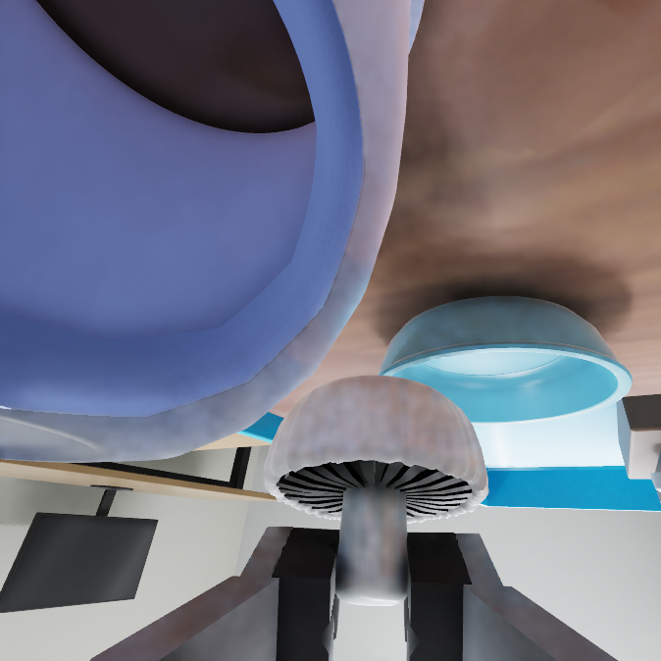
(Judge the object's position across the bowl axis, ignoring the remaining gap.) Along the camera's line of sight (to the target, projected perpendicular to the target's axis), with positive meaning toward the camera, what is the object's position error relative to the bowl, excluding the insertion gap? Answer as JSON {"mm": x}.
{"mm": 27.8}

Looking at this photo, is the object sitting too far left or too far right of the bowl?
It's sitting too far left.

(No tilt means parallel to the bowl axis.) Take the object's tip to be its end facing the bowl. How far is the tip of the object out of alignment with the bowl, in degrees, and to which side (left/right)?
2 degrees, left

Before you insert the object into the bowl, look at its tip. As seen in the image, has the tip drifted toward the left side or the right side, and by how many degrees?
The left side, 2 degrees

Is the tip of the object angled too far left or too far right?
Too far left

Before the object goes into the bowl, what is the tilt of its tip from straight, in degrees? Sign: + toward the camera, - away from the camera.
-11°

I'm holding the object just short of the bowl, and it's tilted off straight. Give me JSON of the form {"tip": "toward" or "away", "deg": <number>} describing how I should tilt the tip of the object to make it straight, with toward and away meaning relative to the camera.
{"tip": "toward", "deg": 11}

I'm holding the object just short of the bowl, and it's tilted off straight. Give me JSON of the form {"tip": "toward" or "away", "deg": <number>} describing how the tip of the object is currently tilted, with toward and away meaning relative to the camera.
{"tip": "away", "deg": 11}
